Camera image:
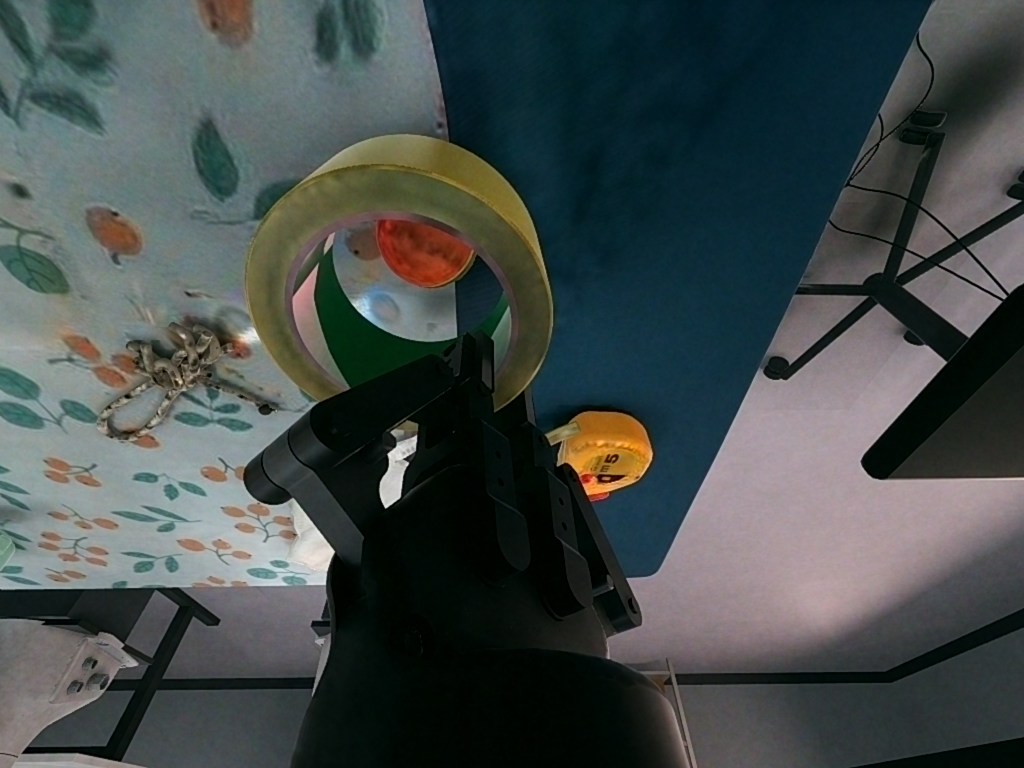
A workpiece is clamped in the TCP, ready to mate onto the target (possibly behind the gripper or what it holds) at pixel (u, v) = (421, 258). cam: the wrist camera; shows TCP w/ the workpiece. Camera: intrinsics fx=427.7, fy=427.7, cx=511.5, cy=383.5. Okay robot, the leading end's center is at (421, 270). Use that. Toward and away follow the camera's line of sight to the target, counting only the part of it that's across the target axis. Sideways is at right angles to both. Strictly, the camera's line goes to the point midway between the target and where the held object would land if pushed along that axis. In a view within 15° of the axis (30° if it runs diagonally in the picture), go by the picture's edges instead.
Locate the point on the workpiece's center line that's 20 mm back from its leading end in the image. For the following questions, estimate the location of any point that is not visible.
(415, 291)
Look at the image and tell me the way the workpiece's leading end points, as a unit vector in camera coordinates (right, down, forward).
[-0.04, -0.63, 0.78]
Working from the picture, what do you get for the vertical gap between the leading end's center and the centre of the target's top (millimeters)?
6
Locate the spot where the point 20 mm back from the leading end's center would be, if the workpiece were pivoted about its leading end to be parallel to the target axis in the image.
(414, 294)
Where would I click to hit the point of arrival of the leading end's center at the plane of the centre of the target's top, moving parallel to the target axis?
(423, 263)
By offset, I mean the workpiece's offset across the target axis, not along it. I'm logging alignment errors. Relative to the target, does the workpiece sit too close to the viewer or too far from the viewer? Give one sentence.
It sits too far from the viewer.
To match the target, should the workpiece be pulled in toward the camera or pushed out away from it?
Pulled in
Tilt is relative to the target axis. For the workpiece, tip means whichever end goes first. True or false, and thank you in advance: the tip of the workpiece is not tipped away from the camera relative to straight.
False
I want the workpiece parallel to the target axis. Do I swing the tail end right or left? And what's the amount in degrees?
0°
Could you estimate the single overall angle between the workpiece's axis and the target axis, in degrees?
5
